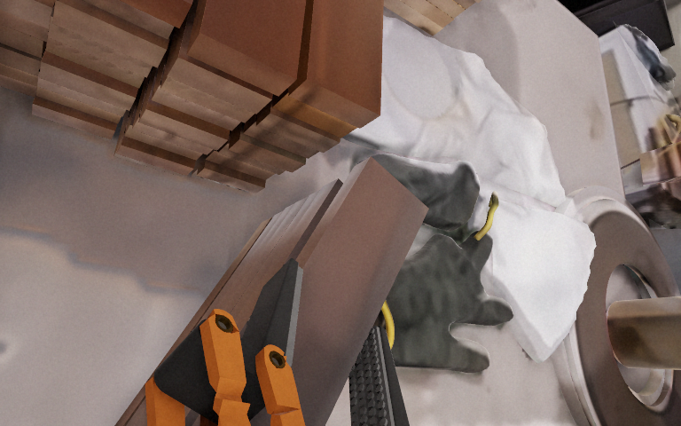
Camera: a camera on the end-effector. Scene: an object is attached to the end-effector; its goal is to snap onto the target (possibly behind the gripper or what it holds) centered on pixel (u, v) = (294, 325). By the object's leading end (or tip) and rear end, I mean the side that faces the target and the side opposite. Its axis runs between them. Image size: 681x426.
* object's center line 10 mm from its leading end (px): (317, 323)
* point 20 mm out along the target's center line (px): (315, 324)
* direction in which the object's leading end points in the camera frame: [-0.49, 0.23, 0.84]
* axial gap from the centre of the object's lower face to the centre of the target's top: 14 mm
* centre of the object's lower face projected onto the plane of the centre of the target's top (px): (293, 325)
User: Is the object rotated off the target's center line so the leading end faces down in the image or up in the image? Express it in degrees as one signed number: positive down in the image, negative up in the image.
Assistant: -1
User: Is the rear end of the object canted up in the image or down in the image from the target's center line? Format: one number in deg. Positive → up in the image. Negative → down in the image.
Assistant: -1
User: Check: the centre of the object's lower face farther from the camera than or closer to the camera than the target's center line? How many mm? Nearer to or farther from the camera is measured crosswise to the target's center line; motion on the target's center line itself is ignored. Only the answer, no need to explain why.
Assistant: 0 mm
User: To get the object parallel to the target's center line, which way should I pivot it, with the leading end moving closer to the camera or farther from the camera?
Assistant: closer
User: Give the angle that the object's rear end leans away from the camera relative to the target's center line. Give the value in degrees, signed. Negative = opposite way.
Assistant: -6
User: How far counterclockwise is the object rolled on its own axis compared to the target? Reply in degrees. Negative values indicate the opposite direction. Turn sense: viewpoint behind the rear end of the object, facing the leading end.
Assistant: 1
